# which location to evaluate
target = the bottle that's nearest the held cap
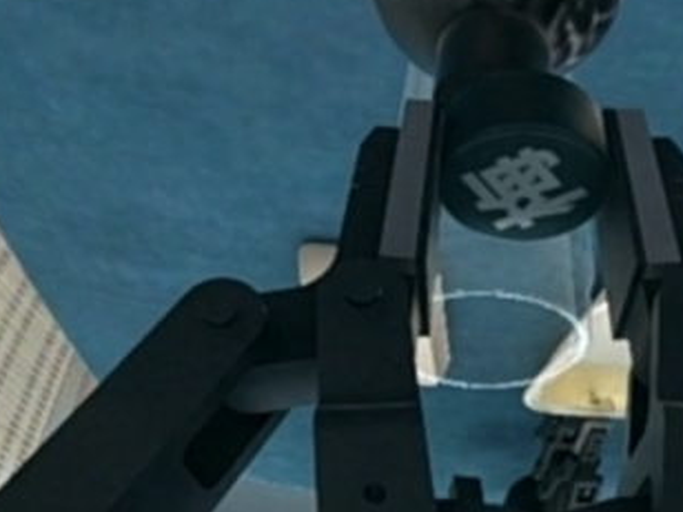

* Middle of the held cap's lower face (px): (521, 132)
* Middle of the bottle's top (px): (493, 108)
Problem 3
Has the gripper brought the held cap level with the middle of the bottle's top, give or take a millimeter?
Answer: No
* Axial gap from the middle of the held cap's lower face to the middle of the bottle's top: 8.6 mm
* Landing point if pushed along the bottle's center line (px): (520, 101)
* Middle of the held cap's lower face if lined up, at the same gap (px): (493, 139)
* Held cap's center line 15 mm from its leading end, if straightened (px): (523, 193)
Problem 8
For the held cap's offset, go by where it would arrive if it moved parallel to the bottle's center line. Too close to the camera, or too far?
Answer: Too close.
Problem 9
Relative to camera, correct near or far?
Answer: Far
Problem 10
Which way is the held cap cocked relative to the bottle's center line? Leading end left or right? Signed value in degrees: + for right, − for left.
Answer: 0.0
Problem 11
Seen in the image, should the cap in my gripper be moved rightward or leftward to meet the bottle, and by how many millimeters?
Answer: Leftward, 5.3 mm
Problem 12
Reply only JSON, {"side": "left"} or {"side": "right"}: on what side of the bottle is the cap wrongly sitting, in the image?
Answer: {"side": "right"}
